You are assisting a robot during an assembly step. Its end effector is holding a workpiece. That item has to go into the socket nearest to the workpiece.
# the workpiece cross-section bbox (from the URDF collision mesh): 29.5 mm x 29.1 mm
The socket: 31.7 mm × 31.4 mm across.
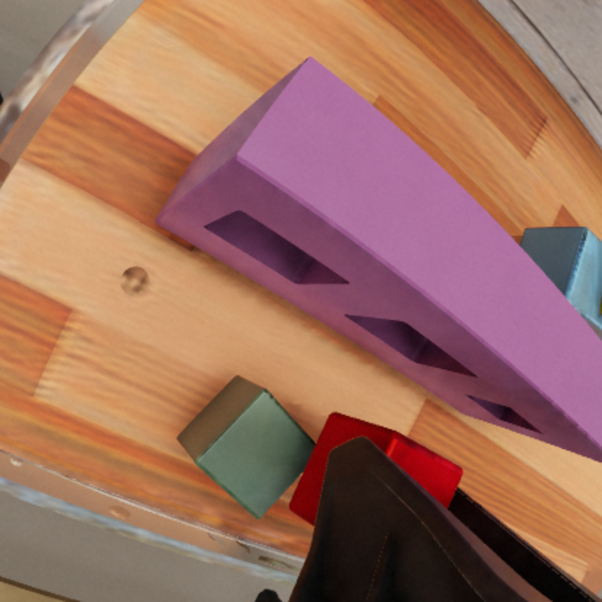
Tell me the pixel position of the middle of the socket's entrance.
(409, 344)
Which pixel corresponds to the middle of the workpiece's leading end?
(398, 438)
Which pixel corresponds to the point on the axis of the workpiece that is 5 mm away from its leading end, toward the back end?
(390, 455)
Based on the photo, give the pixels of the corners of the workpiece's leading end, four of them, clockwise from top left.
(329, 409), (396, 429), (467, 469), (398, 445)
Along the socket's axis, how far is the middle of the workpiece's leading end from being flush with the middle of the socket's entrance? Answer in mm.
25.9 mm
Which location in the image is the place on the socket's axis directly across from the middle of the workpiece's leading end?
(368, 424)
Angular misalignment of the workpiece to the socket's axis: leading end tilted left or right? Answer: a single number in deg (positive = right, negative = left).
-3
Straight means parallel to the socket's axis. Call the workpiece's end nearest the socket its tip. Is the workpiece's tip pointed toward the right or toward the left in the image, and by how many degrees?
Toward the left, 3°
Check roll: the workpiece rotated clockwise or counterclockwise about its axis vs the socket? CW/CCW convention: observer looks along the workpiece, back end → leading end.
clockwise
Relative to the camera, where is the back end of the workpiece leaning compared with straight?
Toward the camera
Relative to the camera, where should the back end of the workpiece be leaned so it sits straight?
Away from the camera
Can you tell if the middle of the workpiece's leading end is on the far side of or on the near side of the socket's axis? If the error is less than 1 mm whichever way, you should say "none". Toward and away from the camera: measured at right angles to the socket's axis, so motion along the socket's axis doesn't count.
near side
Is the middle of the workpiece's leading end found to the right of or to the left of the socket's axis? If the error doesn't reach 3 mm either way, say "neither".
right
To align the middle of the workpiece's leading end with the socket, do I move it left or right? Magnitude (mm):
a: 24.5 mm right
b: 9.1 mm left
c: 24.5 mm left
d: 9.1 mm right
b
